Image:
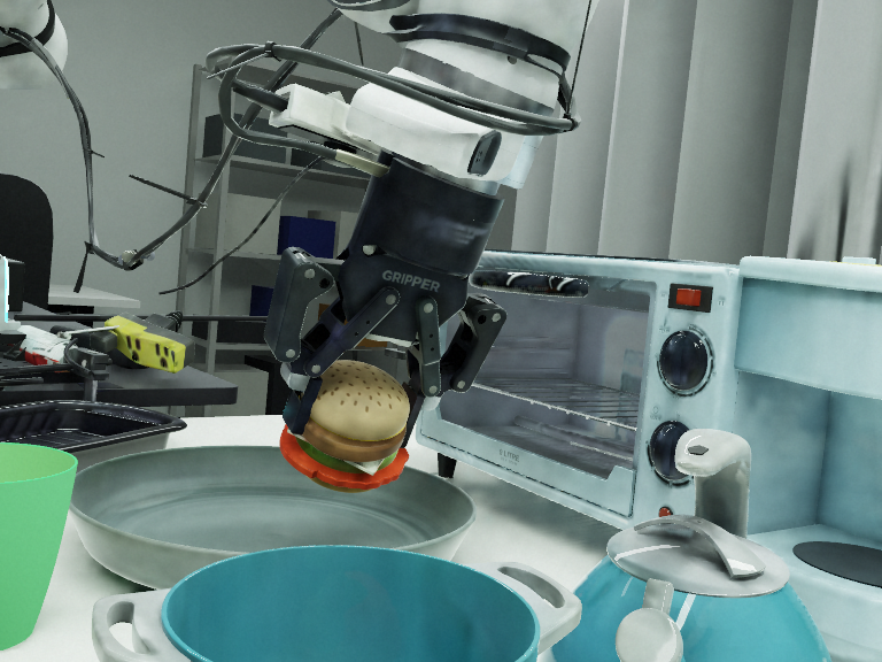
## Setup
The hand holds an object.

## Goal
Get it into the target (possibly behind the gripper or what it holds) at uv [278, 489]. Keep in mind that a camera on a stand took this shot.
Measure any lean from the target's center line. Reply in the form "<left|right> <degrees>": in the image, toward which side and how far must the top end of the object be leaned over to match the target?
left 8
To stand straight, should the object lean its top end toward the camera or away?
away
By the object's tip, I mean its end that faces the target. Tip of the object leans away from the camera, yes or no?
Yes
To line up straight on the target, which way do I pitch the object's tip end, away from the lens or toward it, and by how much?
Toward the lens, 24°
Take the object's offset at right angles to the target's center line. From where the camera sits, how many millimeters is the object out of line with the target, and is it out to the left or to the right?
36.6 mm, to the right
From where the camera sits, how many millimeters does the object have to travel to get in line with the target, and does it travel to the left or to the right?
36.6 mm, to the left
